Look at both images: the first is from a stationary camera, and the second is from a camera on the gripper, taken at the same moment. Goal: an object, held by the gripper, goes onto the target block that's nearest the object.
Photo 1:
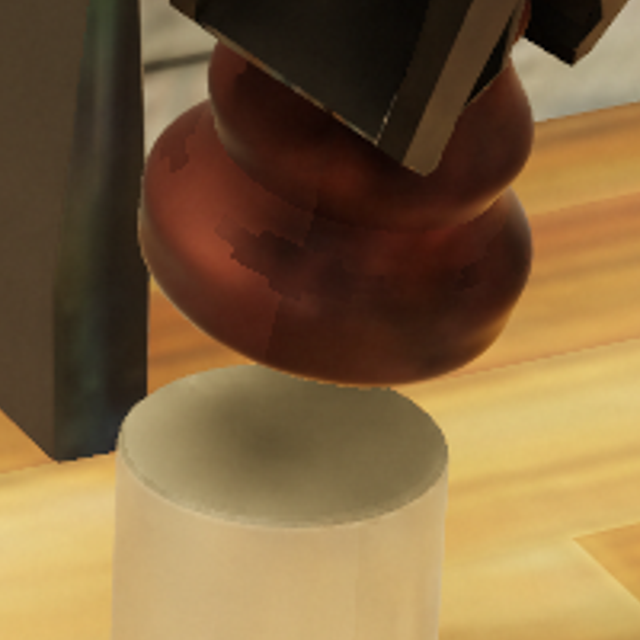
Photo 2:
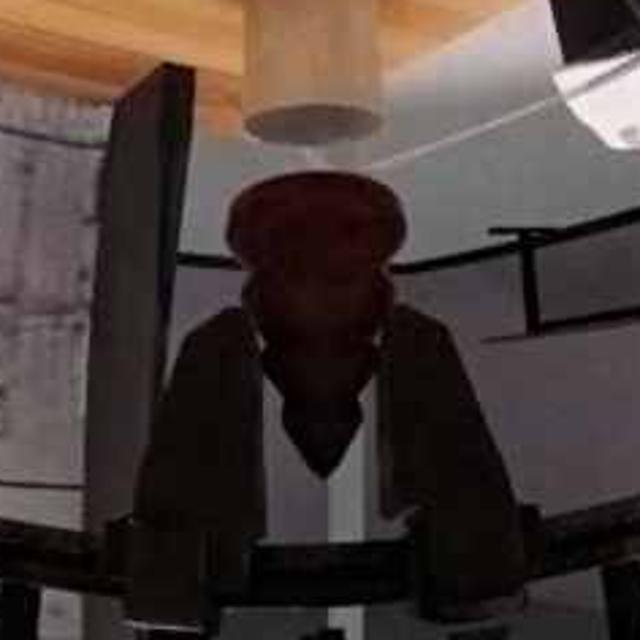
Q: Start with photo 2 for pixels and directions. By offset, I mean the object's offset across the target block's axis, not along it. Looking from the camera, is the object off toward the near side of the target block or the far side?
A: Near side
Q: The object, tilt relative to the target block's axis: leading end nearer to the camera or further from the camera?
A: Further
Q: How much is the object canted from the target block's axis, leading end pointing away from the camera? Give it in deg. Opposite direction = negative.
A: 13
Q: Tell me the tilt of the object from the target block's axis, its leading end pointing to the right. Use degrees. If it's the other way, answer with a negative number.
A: -1
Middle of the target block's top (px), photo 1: (283, 439)
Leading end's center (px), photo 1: (316, 292)
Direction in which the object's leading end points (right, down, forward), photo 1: [-0.23, 0.79, 0.57]
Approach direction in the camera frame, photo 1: [-0.04, 0.88, 0.48]
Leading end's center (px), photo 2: (314, 199)
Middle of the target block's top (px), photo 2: (313, 128)
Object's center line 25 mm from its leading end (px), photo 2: (319, 325)
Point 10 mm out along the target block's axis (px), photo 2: (314, 177)
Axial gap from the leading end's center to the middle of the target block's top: 14.9 mm
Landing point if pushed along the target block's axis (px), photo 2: (313, 125)
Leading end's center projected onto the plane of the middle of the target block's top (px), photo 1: (308, 445)
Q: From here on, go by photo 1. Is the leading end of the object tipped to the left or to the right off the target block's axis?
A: Left
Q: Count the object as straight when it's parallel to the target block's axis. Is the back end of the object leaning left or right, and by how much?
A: Right, 11°
